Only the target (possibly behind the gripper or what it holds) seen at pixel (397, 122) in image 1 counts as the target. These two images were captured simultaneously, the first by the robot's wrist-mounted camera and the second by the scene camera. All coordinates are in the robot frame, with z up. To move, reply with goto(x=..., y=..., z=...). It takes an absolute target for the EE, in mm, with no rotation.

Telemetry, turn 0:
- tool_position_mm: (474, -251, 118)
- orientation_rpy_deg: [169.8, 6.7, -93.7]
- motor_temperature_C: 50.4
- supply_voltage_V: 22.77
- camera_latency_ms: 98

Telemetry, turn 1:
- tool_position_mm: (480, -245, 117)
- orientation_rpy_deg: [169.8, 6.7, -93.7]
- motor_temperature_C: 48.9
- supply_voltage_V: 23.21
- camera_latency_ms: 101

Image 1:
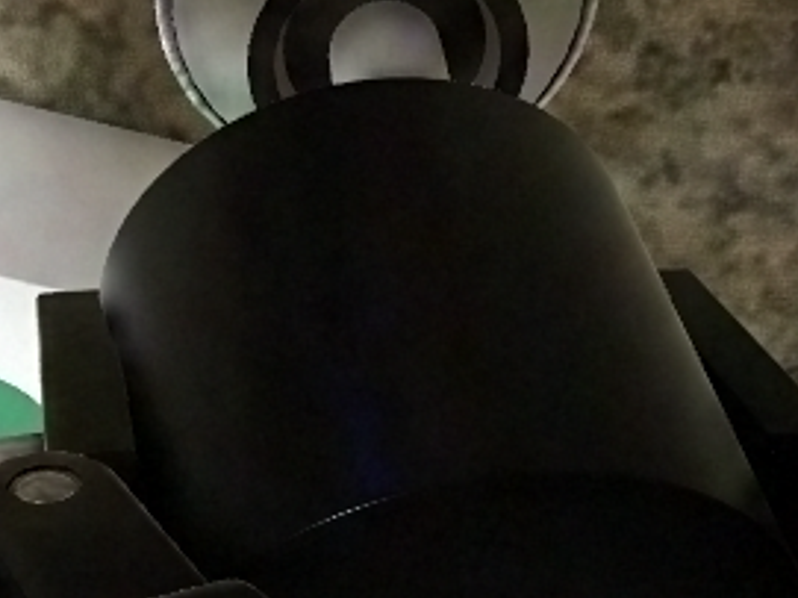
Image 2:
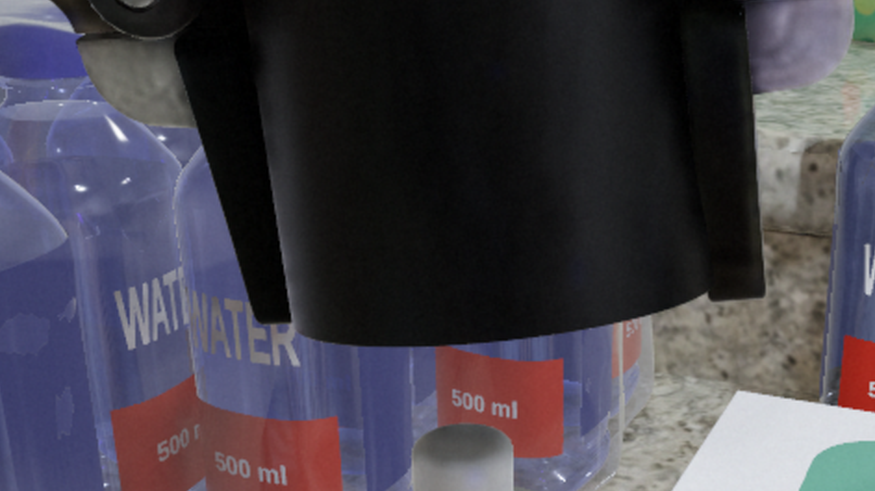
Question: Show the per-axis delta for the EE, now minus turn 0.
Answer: (6, 6, -1)
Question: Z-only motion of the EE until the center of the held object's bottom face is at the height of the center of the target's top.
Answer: goto(x=480, y=-245, z=103)
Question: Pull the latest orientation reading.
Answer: [169.8, 6.7, -93.7]
